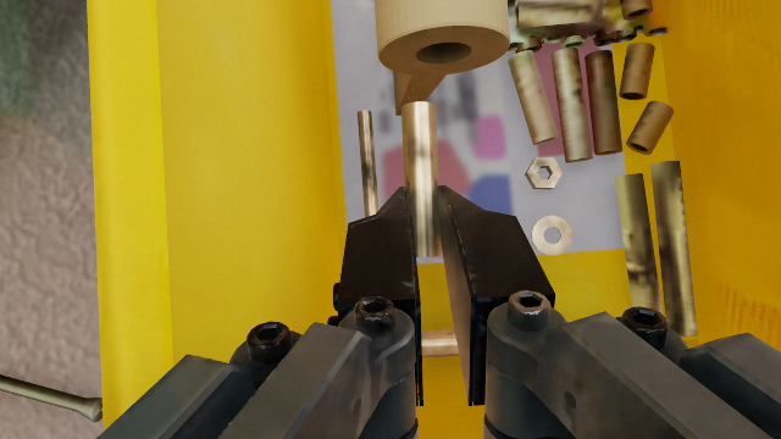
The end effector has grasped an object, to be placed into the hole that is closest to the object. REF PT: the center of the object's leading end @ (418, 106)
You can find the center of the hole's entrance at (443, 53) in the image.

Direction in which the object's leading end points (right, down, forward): [-0.04, -1.00, 0.08]
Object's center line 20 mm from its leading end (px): (422, 187)

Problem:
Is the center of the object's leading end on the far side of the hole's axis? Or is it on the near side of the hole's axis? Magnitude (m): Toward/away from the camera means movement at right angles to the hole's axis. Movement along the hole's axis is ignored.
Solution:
0.0069 m to the far side

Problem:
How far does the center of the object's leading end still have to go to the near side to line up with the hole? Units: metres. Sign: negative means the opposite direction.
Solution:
0.0069
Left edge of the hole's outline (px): (415, 56)
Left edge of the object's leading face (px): (401, 107)
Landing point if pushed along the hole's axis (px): (415, 66)
